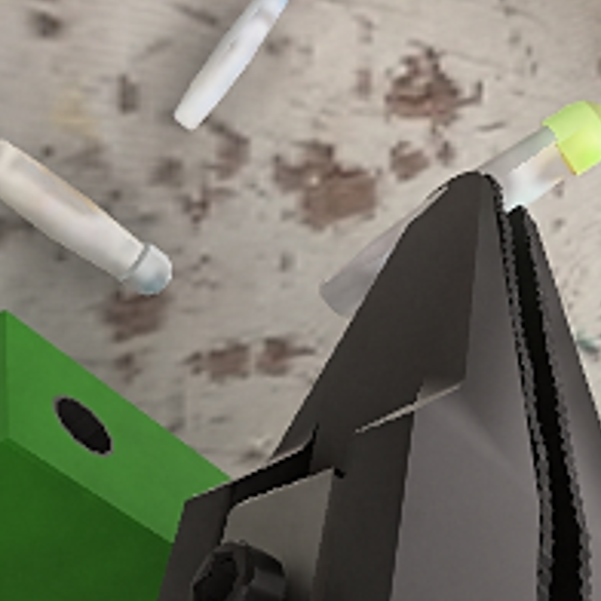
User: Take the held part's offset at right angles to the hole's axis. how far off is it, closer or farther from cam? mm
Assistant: closer, 2.8 mm
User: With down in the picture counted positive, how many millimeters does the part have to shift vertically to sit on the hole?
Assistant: -4.2 mm
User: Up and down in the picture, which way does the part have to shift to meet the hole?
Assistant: Up
